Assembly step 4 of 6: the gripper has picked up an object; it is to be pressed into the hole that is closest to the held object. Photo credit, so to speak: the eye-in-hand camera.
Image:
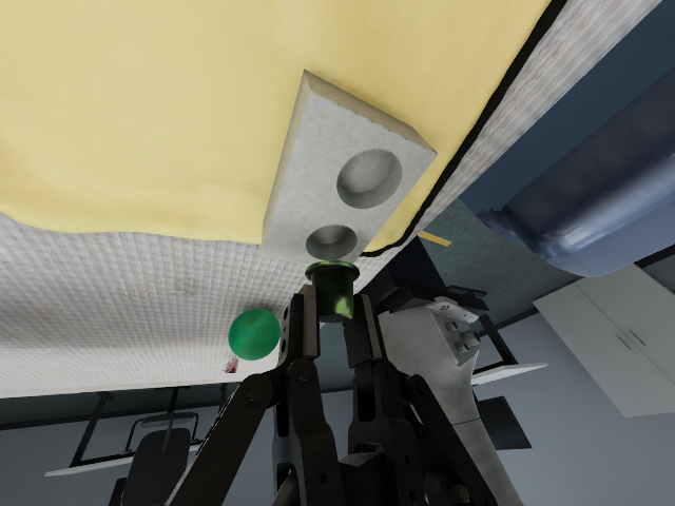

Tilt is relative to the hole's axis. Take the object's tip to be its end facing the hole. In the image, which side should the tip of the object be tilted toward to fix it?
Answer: Left

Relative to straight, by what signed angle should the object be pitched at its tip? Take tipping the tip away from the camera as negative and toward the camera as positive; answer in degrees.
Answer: -8°

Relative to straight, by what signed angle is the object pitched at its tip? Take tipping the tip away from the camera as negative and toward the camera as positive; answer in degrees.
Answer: +8°

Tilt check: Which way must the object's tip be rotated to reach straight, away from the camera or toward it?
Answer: The tip must be rotated 8° away from the camera.

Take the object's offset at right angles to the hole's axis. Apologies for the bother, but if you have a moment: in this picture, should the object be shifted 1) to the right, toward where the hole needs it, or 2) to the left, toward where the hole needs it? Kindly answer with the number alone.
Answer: 1

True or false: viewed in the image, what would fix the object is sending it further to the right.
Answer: True

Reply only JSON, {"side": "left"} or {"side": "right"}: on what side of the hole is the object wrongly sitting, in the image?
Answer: {"side": "left"}
